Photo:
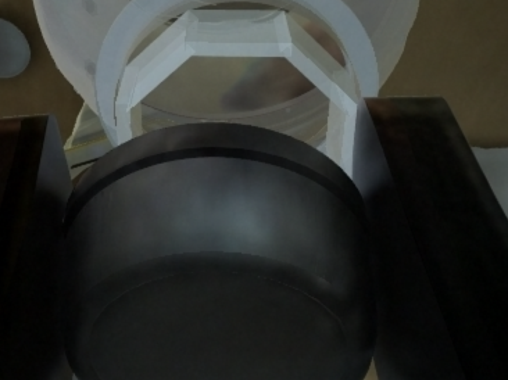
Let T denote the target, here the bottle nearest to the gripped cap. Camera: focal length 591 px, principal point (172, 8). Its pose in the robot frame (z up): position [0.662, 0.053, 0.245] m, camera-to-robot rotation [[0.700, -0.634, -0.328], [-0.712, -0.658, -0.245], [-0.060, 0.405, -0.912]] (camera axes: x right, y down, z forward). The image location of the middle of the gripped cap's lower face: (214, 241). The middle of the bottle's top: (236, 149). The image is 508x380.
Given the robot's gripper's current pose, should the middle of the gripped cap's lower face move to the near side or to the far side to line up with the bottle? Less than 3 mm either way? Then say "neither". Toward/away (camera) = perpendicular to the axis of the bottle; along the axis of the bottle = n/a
near side
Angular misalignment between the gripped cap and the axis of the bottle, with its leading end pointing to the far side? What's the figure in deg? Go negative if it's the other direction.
-5
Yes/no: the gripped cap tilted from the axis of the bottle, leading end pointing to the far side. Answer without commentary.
no
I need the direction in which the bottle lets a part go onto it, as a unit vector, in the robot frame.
[0.00, 0.00, -1.00]
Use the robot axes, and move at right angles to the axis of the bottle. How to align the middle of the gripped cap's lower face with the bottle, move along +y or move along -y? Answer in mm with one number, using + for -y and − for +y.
-5
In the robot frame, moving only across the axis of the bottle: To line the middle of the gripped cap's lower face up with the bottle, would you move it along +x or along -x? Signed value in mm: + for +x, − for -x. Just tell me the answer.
+7
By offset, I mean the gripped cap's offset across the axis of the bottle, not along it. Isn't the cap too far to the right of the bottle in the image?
No
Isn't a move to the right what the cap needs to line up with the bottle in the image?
Yes
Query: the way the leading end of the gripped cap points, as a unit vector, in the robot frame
[0.06, 0.07, -1.00]
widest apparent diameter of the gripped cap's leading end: 305 px
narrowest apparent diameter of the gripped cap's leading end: 213 px
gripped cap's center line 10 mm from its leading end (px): (215, 342)
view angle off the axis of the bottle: 37°
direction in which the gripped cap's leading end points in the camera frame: [0.05, -0.48, 0.87]
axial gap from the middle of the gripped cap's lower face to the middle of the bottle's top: 3 mm
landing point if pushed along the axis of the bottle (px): (213, 216)
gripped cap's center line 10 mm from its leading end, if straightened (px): (214, 335)
